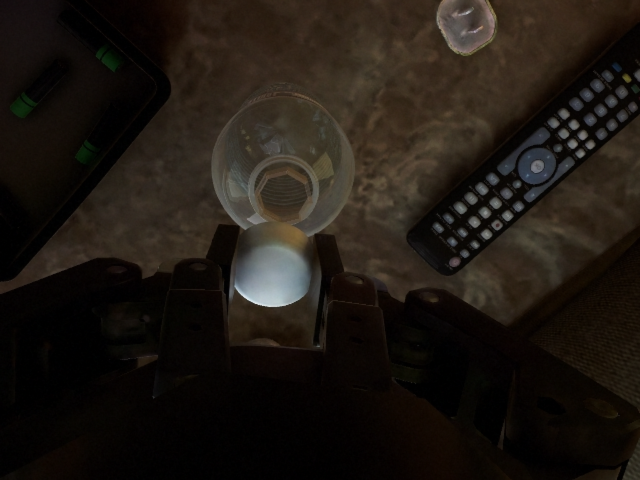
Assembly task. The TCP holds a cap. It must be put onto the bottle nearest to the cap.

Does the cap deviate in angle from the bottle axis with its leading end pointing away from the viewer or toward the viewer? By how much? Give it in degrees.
Toward, 14 degrees
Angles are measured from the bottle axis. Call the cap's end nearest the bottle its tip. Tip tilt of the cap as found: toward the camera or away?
As found, the tip is tilted 14° toward the camera.
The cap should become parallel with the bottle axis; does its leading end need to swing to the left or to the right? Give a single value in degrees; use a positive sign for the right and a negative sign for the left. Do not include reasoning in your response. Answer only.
-1
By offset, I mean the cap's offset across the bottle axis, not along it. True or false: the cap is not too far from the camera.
False
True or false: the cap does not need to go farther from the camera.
True
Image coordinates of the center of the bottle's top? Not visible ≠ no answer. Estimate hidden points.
(283, 199)
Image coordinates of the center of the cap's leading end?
(273, 256)
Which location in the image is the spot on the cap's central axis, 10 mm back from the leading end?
(272, 274)
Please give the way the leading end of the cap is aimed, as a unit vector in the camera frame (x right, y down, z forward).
[-0.03, -0.54, 0.84]
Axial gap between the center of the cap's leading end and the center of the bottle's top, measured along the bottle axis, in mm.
Can't tell exactly from nearly end-on: probably 25 to 48 mm. A look from the side would settle it.
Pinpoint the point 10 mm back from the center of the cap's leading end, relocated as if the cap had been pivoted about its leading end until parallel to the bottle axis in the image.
(273, 267)
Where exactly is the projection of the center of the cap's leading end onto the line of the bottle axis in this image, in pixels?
(284, 223)
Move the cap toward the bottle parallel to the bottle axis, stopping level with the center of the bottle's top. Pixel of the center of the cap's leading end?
(275, 227)
